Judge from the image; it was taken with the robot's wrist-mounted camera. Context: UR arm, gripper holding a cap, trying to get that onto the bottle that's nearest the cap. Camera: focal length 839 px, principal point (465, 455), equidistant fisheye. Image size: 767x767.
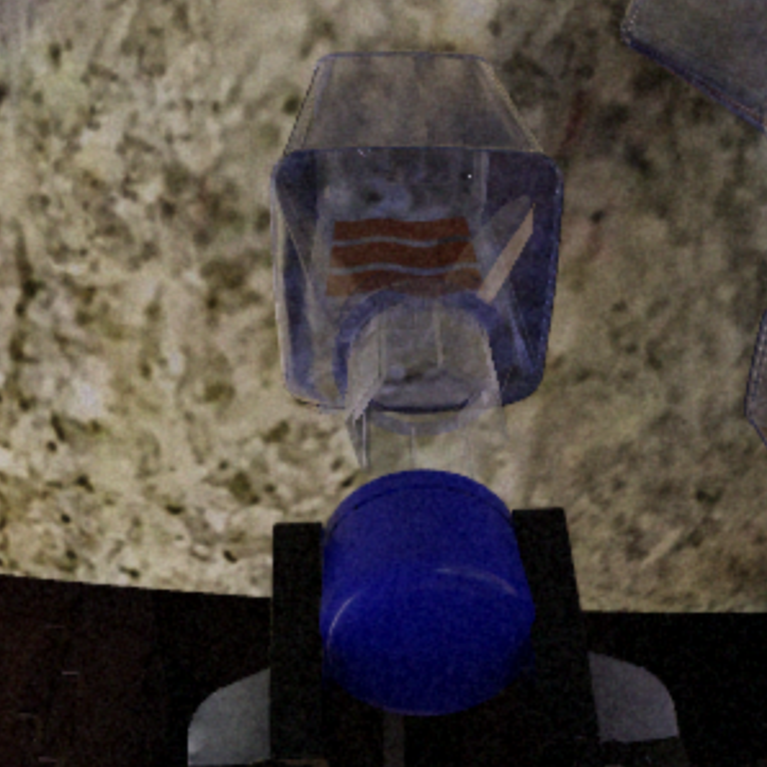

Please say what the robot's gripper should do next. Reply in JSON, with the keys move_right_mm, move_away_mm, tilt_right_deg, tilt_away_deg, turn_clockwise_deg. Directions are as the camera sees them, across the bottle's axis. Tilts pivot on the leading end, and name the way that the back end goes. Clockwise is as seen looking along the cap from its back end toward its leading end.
{"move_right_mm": 2.8, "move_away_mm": -15.9, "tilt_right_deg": -1, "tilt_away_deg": 5, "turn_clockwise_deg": 0}
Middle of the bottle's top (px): (428, 431)
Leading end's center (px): (420, 552)
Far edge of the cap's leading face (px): (427, 624)
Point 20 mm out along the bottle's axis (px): (436, 516)
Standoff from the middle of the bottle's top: 10.4 mm
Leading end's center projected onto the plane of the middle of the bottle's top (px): (417, 510)
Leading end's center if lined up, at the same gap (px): (432, 472)
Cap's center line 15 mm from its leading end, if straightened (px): (425, 623)
